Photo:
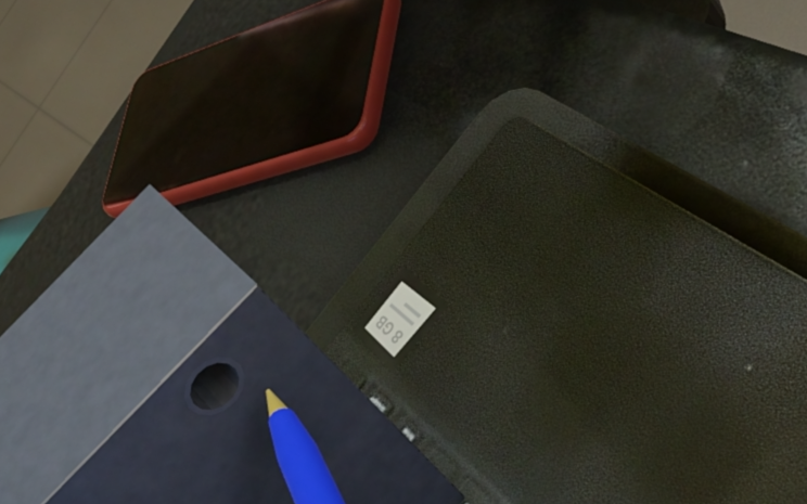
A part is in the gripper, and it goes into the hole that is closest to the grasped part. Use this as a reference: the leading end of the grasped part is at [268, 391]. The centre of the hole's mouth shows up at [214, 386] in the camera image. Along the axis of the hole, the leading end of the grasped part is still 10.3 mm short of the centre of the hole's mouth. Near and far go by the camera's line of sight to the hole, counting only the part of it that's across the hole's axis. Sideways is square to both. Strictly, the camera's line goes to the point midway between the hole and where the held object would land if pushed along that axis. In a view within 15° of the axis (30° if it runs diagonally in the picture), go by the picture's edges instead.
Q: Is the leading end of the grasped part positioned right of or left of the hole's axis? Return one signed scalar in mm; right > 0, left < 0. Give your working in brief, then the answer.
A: Leading end at [268, 391], hole at [214, 386]
Gap along the axis ≈ 10.3 mm
Pushed straight in, it lands at [246, 368]
Its miss has a component of 35.6 px right
Scale that way ≈ 4.57 px/mm
Offset = 35.6 / 4.57 = 7.8 mm
=> +7.8
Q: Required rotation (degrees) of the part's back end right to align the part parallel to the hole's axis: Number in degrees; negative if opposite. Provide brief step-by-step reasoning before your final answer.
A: Leading end at [268, 391]
30 mm back along its center line: [307, 480]
If it were straight, that would be at [338, 464]
The difference has a component of 33.3 px left
At about 5.08 px/mm, that's 33.3 / 5.08 = 6.6 mm
Its back end leans asin(6.6 / 30) = 13° that way, so its leading end points right
=> +13
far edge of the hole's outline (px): [229, 401]
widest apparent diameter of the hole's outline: 54 px
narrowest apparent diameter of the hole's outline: 41 px
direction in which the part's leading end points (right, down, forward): [-0.30, -0.61, 0.73]
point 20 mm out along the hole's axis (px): [256, 433]
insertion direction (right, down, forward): [-0.51, -0.50, 0.70]
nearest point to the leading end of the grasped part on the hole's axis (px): [235, 409]
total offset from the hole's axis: 8.1 mm
